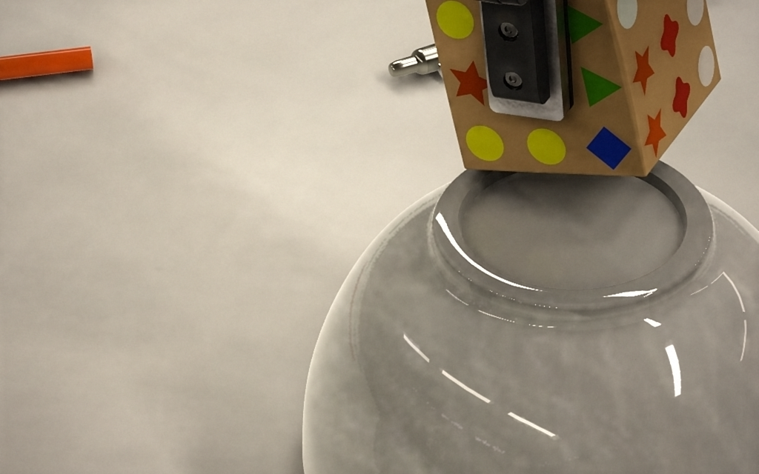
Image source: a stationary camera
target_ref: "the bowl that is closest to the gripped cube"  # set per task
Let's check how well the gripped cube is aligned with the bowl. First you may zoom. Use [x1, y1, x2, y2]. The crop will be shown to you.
[299, 0, 759, 460]
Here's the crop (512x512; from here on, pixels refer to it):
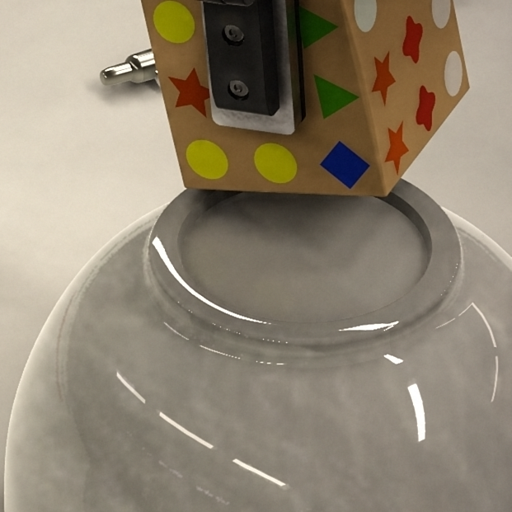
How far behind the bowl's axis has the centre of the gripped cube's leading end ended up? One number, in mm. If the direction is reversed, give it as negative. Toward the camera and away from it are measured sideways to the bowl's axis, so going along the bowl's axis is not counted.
32
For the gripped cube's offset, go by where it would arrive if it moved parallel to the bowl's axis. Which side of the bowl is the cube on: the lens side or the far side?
the far side
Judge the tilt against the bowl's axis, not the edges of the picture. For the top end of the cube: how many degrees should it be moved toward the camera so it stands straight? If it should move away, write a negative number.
+7°
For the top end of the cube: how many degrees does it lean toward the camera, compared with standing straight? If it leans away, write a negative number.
-7°
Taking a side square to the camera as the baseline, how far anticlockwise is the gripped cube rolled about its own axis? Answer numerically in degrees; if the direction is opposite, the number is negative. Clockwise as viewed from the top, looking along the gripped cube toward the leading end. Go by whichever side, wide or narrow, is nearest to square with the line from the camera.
-30
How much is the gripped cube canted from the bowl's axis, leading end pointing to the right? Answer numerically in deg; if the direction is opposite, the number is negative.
13
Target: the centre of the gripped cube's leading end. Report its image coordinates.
[329, 140]
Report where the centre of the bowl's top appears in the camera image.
[303, 254]
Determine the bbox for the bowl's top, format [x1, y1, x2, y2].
[179, 182, 428, 330]
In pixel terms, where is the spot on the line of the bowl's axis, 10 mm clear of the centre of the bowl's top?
[304, 220]
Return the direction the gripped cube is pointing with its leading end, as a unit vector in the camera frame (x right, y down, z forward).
[0.24, 0.85, 0.47]
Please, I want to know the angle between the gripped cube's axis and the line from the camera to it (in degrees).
63 deg
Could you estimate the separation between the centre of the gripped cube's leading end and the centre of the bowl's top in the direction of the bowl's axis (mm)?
10 mm
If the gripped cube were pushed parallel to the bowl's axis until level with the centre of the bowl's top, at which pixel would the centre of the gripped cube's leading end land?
[329, 175]
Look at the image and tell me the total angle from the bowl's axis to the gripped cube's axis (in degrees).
15 deg
